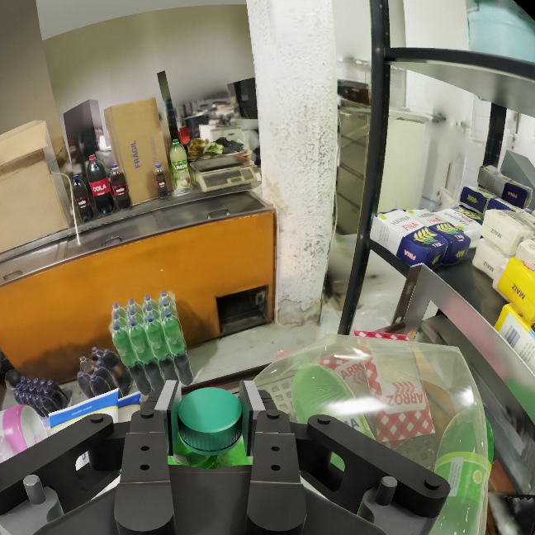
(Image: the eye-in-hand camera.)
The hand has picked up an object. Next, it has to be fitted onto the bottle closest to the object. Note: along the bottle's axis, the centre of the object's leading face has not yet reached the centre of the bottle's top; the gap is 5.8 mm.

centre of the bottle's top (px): (185, 434)
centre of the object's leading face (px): (210, 430)
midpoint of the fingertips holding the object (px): (210, 403)
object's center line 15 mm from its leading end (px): (209, 409)
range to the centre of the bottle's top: 16.2 cm
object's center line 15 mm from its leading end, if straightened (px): (206, 415)
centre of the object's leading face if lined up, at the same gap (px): (183, 429)
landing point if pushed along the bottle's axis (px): (212, 435)

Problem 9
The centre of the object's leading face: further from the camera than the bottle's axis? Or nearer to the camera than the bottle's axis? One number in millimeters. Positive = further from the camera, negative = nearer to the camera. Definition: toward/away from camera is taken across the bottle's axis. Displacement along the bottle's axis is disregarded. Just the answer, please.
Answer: -6

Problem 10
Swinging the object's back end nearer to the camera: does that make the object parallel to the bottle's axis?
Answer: yes

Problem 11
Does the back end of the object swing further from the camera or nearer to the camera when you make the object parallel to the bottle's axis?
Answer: nearer
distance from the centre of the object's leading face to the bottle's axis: 14 mm
